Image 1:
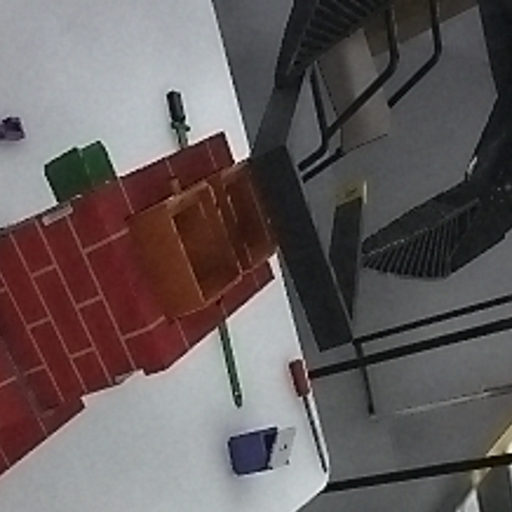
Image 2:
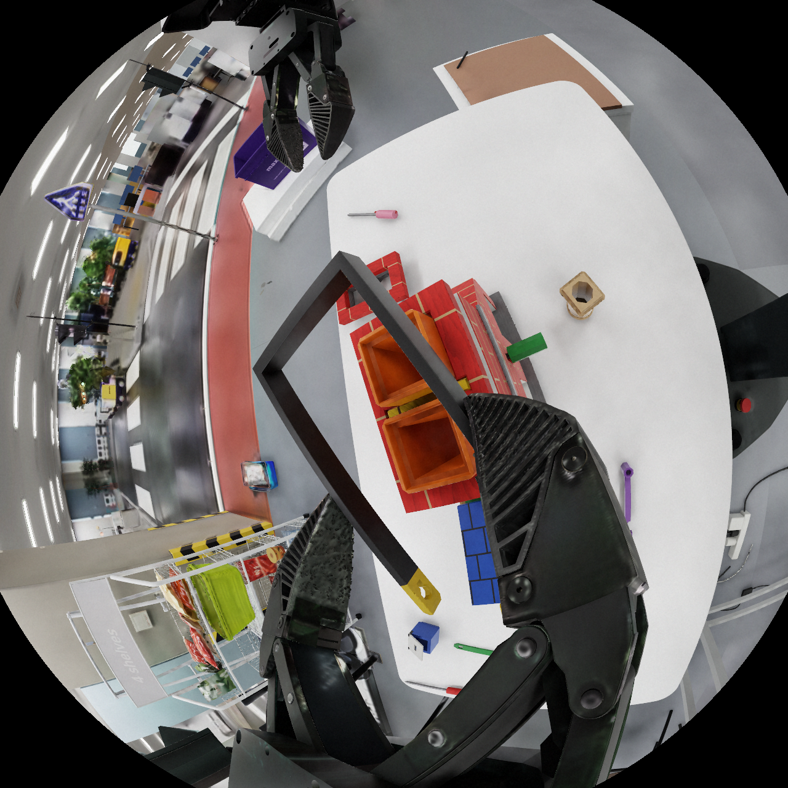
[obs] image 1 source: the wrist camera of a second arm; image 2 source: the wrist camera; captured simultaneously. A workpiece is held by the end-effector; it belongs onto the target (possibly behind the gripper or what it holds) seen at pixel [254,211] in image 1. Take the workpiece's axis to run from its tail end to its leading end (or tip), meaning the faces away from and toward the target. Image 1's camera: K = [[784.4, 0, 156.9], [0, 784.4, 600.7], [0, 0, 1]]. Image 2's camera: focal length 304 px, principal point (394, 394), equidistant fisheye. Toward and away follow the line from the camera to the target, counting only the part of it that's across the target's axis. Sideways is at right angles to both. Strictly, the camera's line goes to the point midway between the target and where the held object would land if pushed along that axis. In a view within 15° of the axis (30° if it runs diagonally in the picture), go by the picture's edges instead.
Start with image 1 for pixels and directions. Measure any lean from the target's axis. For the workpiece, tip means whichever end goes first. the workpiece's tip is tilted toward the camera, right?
yes
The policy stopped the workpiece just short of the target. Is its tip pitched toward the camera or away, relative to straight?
Its tip is pitched toward the camera.
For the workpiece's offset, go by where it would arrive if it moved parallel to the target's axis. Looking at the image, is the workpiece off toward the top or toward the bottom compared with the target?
It's off toward the top of the image.
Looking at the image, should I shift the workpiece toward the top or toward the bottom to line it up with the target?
Shift it toward the bottom of the image.
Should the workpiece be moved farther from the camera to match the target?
Yes
